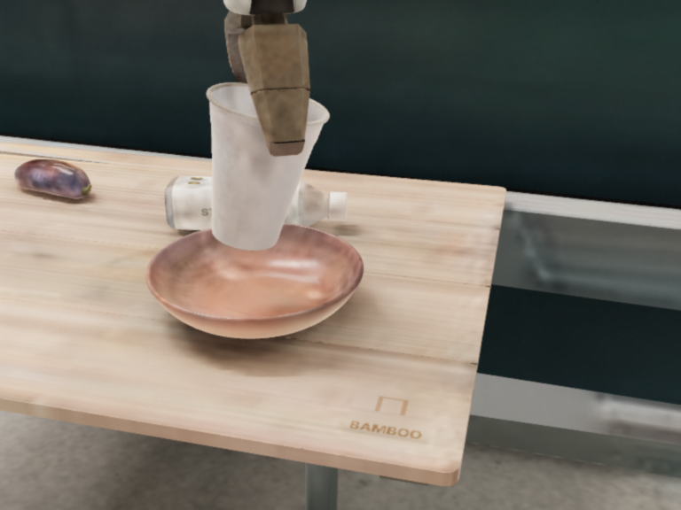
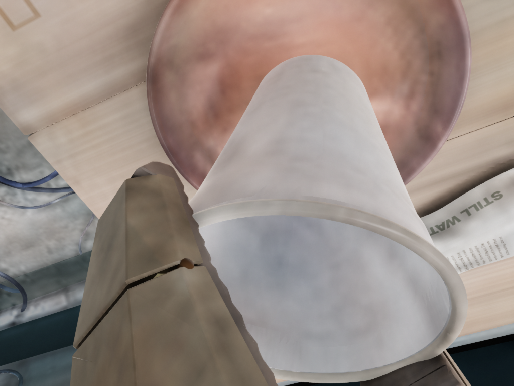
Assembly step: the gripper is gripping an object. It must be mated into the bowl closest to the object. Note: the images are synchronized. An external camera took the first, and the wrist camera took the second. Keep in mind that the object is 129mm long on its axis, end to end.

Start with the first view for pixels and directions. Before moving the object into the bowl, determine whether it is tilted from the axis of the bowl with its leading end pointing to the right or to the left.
left

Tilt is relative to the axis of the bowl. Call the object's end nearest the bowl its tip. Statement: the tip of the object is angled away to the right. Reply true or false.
false

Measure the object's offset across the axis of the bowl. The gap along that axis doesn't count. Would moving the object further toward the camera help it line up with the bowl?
No

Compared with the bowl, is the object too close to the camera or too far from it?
Too close
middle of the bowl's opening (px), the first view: (255, 264)
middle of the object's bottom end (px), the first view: (244, 235)
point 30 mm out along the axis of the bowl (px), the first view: (254, 236)
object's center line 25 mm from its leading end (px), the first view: (248, 210)
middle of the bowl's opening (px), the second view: (307, 105)
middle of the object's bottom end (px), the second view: (310, 106)
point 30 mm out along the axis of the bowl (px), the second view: (313, 127)
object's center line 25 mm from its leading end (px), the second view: (308, 133)
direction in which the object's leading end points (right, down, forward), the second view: [0.14, -0.69, 0.71]
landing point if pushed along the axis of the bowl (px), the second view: (302, 79)
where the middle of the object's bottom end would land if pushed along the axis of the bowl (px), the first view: (246, 272)
